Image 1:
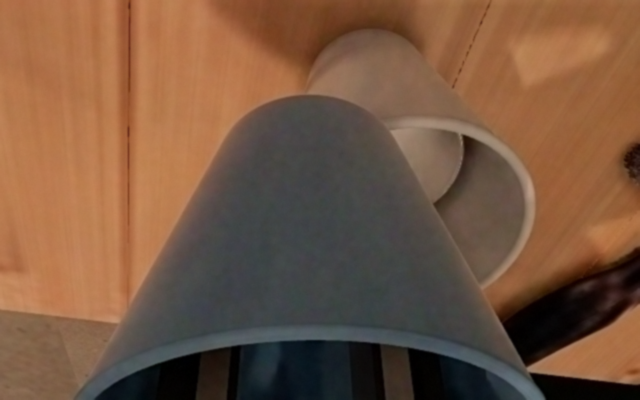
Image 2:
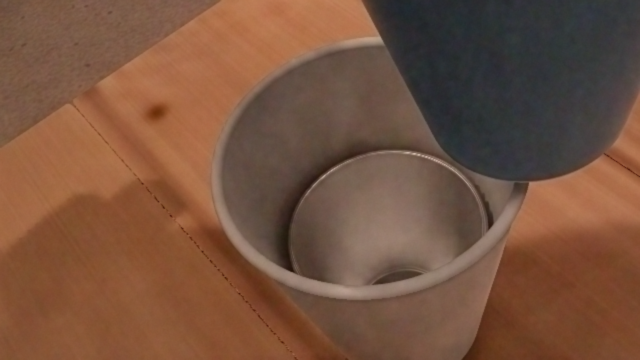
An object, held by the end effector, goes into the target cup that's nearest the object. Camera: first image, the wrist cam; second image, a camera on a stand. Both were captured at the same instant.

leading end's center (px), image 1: x=309, y=166
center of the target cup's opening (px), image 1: x=397, y=237
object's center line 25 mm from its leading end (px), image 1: x=309, y=230
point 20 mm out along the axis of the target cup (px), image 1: x=406, y=282
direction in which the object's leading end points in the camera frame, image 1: [-0.01, -0.70, 0.72]
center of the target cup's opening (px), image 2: x=363, y=149
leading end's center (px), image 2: x=525, y=111
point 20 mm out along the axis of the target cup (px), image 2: x=351, y=103
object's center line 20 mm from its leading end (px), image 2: x=522, y=56
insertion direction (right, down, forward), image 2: [0.21, 0.58, 0.79]
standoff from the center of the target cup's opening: 4.8 mm
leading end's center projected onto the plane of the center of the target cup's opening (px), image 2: x=525, y=122
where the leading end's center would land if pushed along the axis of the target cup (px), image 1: x=309, y=156

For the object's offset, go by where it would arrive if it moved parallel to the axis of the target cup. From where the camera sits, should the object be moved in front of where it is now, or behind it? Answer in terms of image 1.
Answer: behind

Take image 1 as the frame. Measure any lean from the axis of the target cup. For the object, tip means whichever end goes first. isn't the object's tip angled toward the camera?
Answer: yes

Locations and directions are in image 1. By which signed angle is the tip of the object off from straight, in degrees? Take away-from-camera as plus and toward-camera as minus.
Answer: -3°

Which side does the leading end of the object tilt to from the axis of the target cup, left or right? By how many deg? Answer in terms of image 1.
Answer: 1 degree right
